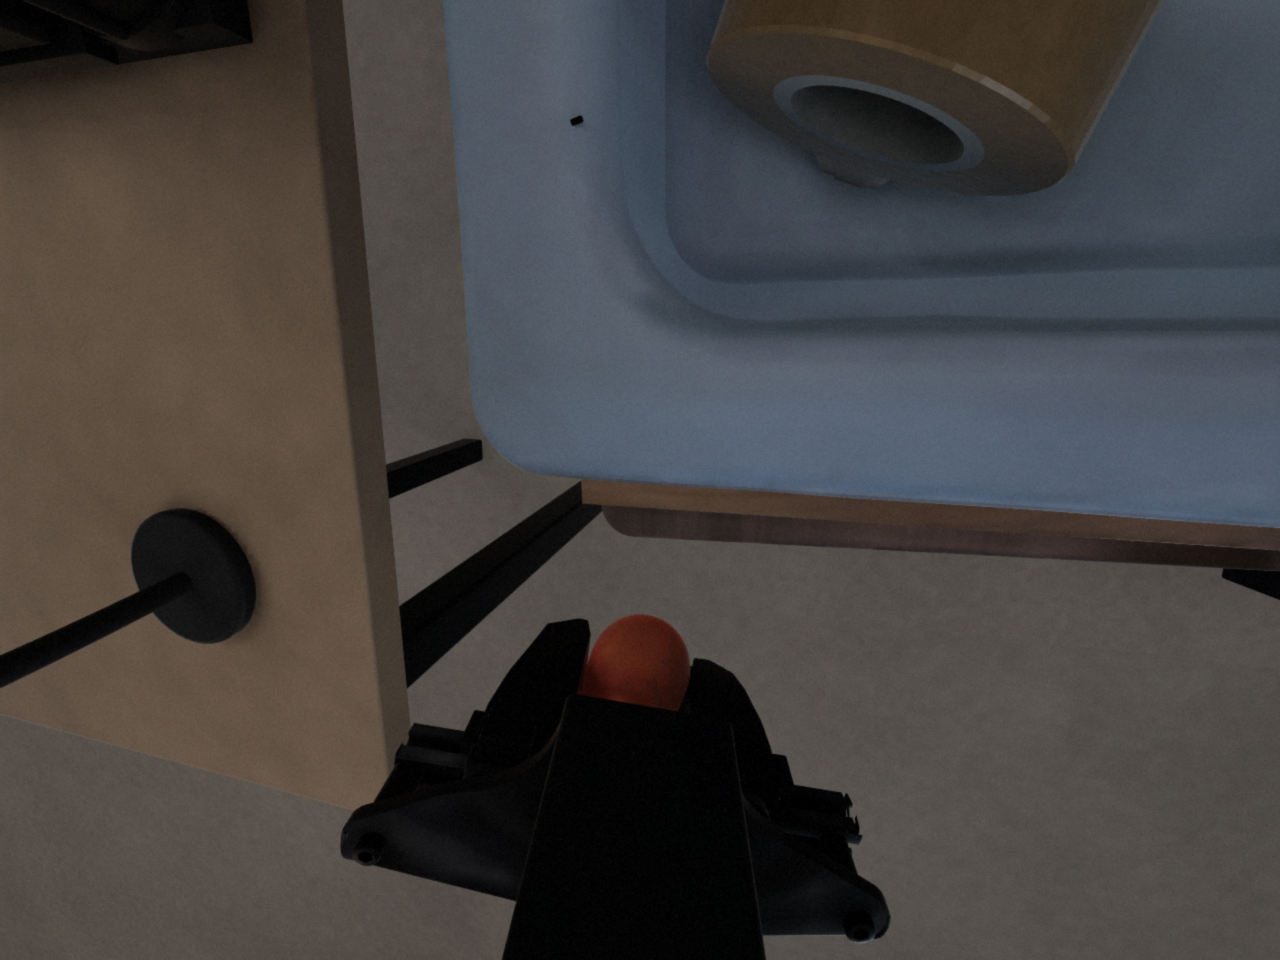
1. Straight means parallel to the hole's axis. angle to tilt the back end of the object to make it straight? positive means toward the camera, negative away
+26.8°
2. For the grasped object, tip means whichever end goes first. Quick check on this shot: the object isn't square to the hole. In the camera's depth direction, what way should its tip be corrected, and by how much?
Away from the camera, 26.8°
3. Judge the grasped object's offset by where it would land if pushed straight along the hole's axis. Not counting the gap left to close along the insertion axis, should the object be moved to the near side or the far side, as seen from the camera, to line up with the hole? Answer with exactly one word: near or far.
near
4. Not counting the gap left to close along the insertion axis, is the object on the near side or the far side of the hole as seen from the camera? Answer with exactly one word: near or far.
far
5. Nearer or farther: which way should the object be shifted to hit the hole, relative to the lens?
Nearer
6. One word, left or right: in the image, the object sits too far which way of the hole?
left
